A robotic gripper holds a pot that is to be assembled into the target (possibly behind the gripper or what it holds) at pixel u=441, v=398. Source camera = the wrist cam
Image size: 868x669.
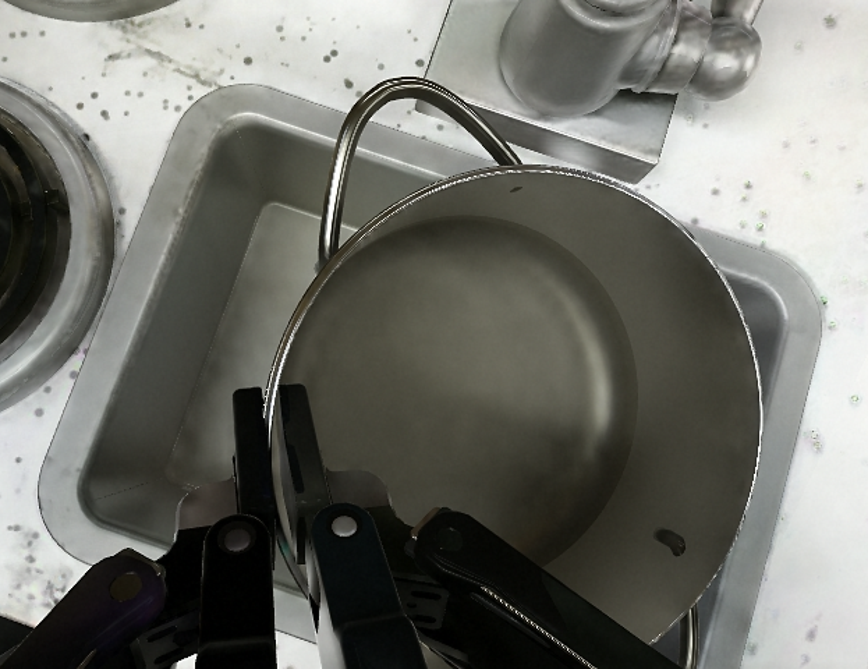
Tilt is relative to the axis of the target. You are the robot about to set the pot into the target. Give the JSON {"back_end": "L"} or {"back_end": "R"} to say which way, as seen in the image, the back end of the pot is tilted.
{"back_end": "R"}
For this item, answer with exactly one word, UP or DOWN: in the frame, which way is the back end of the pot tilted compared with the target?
DOWN
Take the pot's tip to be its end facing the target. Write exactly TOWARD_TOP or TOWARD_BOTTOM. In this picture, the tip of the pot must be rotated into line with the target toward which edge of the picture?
TOWARD_BOTTOM
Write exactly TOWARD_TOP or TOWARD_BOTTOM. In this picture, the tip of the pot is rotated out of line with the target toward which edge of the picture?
TOWARD_TOP
